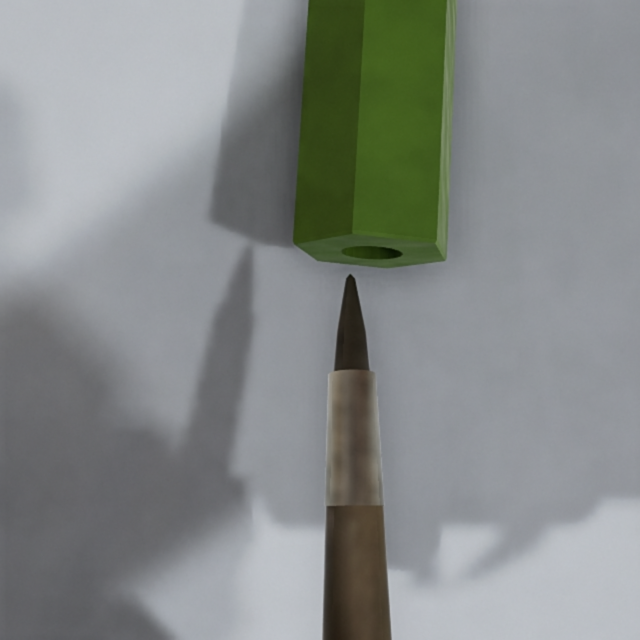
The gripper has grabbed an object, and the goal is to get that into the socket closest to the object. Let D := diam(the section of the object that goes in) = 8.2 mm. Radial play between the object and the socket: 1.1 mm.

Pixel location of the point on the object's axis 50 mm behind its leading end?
(356, 600)

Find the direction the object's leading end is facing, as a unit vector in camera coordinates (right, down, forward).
[-0.01, -0.96, 0.27]

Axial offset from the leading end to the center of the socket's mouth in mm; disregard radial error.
4.3 mm

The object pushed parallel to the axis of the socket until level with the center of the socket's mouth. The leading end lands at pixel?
(351, 247)

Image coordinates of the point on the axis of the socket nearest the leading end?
(370, 278)

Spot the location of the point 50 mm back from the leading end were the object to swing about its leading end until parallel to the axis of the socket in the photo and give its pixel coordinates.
(332, 589)

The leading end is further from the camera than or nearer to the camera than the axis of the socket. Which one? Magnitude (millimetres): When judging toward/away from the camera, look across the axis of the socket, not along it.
nearer, 3.5 mm

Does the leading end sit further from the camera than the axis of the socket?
no

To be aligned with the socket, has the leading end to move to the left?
no

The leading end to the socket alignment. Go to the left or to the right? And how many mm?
right, 3.4 mm

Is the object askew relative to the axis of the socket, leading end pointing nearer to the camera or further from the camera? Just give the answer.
further

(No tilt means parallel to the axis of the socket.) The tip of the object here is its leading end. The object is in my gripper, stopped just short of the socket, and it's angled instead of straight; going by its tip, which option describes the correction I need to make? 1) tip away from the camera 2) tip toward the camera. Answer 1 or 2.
2

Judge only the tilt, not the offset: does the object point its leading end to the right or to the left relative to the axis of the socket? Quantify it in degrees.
left, 4°

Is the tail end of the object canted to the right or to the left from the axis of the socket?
right
